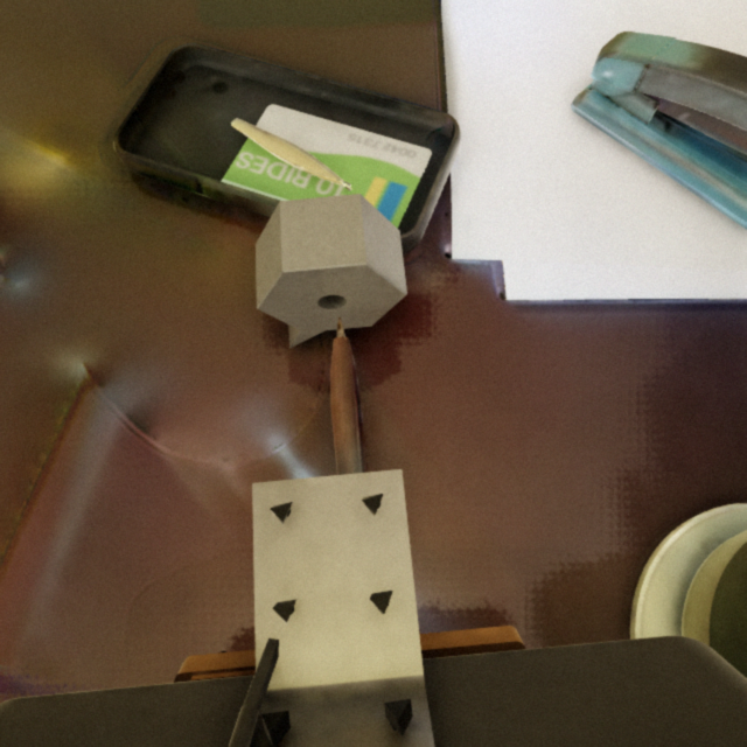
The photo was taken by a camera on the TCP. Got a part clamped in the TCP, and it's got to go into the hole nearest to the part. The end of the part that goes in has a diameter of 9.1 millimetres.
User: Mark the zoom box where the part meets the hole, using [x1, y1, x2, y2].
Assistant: [250, 270, 380, 400]
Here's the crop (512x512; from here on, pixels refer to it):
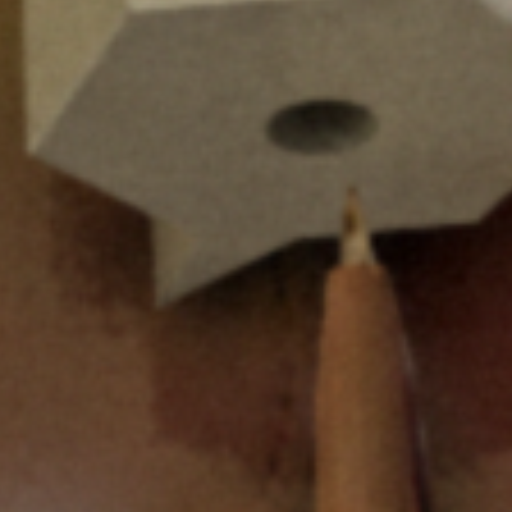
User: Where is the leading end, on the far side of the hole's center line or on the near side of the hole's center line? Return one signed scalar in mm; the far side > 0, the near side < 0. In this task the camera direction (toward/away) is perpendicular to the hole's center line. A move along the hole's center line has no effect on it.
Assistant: +6.3
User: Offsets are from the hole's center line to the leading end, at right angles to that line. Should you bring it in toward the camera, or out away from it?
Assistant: In toward the camera
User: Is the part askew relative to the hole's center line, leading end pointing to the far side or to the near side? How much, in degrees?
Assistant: 4° to the near side
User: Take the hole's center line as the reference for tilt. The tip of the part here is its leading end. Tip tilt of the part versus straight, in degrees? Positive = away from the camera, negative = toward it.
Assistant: -4°
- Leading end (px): (351, 186)
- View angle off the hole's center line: 62°
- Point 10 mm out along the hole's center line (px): (329, 229)
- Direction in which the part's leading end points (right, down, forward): [-0.09, -0.96, 0.28]
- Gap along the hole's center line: 2.9 mm
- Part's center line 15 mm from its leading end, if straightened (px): (362, 338)
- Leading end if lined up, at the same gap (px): (324, 157)
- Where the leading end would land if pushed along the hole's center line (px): (349, 158)
